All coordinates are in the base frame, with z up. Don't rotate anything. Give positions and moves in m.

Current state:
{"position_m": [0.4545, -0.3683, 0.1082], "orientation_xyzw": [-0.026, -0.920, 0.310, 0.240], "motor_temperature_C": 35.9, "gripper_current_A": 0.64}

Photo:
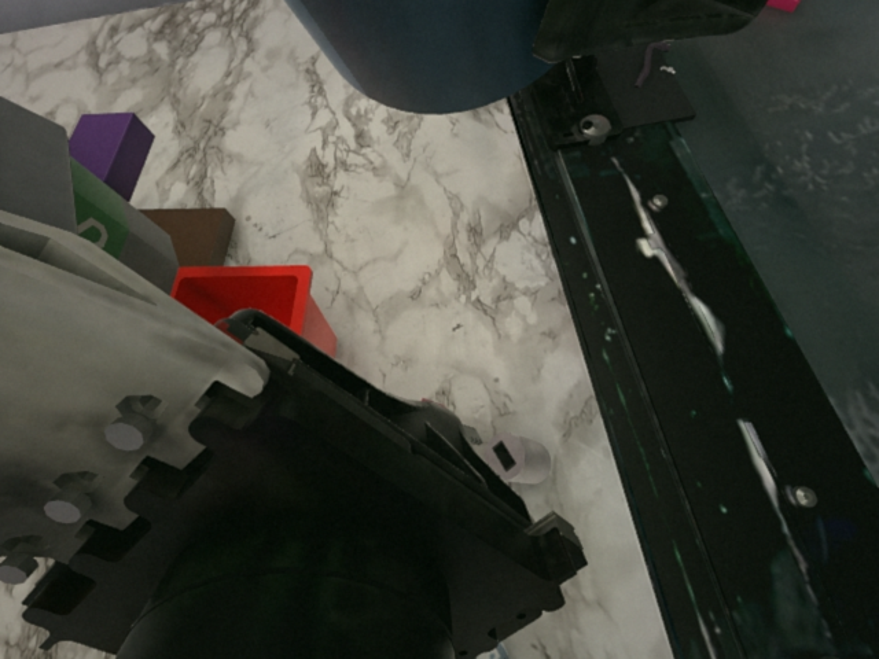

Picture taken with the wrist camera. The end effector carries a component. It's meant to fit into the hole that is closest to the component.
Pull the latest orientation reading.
[-0.026, -0.920, 0.310, 0.240]
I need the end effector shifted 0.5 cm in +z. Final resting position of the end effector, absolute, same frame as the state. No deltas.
[0.4545, -0.3683, 0.1132]
